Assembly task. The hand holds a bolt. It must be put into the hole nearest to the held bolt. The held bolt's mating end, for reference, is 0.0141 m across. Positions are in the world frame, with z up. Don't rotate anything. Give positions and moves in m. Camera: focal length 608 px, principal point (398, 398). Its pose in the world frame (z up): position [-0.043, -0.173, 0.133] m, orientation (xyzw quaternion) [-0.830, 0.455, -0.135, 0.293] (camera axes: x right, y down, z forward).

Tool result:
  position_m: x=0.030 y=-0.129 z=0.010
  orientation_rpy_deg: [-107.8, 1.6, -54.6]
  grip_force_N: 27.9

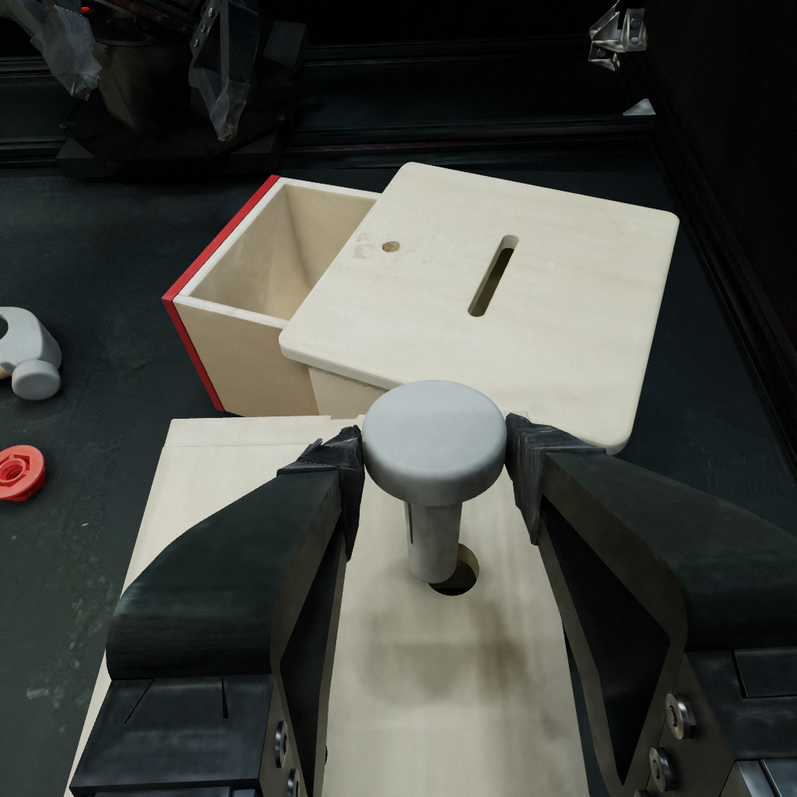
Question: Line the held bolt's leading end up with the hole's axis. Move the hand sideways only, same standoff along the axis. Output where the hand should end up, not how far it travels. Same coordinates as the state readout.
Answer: x=0.033 y=-0.134 z=0.010

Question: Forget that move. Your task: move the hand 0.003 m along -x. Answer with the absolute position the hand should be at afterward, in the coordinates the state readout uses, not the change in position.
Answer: x=0.027 y=-0.129 z=0.010
